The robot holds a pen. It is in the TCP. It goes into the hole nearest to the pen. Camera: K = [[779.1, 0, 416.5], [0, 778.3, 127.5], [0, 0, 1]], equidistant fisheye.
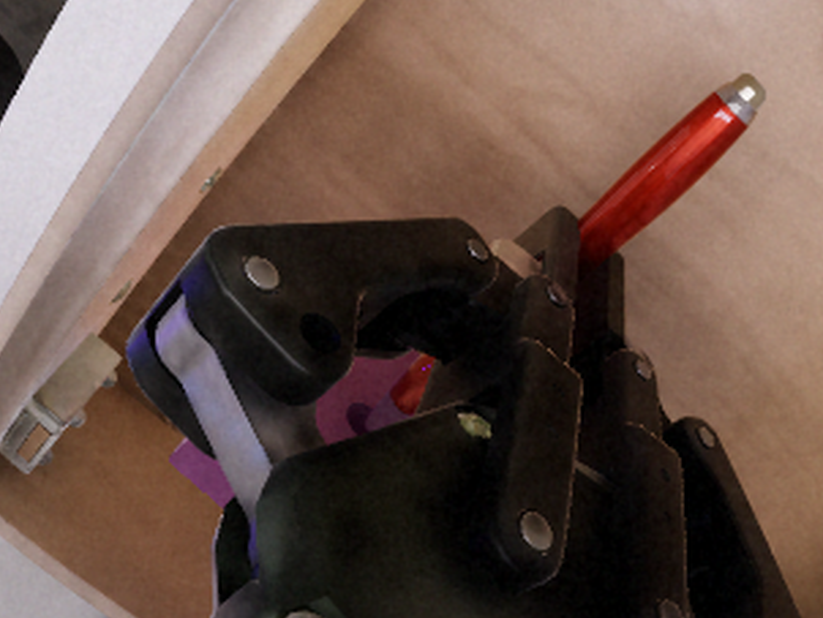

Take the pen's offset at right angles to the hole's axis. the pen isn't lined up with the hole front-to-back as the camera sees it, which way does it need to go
back, away from the camera
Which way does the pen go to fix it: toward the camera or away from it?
Away from the camera, 3 mm.
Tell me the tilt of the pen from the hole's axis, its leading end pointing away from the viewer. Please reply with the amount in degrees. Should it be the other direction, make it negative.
-0.3
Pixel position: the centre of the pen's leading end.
(370, 427)
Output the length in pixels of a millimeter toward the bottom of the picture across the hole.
3.5
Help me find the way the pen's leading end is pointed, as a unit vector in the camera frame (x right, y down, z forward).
[-0.64, 0.68, 0.36]
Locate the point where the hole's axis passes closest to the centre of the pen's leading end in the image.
(372, 418)
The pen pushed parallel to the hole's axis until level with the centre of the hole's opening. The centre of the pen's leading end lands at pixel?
(364, 432)
